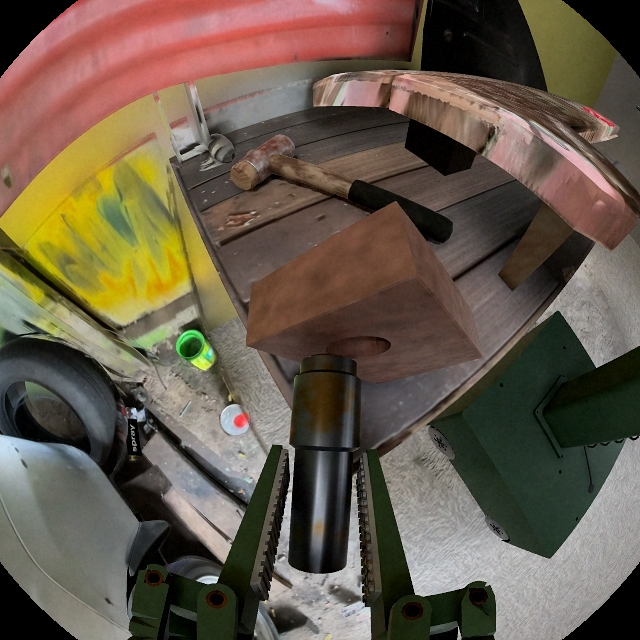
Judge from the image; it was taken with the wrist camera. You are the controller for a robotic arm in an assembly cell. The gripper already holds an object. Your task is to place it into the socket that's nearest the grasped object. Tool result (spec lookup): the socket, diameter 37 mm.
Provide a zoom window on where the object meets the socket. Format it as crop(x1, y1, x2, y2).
crop(150, 300, 480, 630)
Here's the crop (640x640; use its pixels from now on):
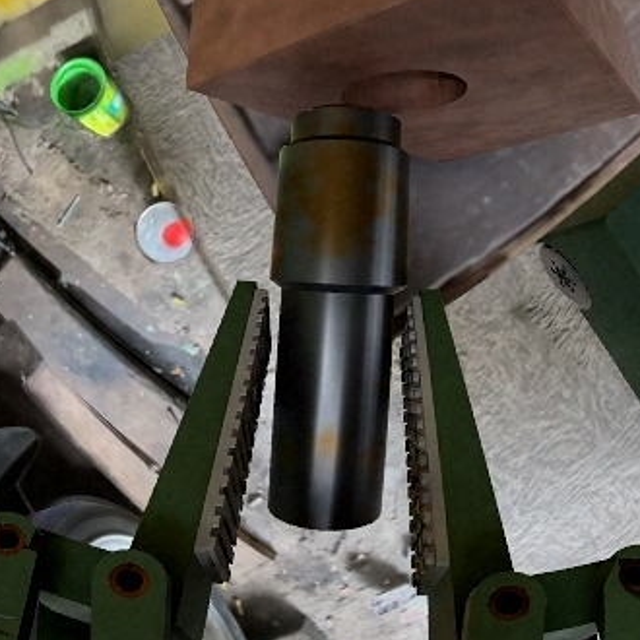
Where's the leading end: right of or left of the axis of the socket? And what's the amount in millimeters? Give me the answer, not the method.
Left, 16.3 mm
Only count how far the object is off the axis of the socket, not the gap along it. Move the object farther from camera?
Yes
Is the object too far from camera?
No
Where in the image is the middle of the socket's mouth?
(404, 94)
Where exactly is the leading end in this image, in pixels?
(347, 117)
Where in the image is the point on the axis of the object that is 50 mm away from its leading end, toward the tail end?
(337, 307)
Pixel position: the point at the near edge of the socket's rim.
(406, 70)
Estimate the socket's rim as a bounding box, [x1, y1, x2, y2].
[340, 70, 467, 113]
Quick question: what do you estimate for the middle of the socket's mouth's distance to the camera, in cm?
15.7 cm
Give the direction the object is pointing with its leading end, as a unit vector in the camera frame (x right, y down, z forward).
[0.06, -0.90, 0.44]
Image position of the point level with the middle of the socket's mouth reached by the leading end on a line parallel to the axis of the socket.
(345, 85)
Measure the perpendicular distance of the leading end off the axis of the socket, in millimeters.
19.6 mm
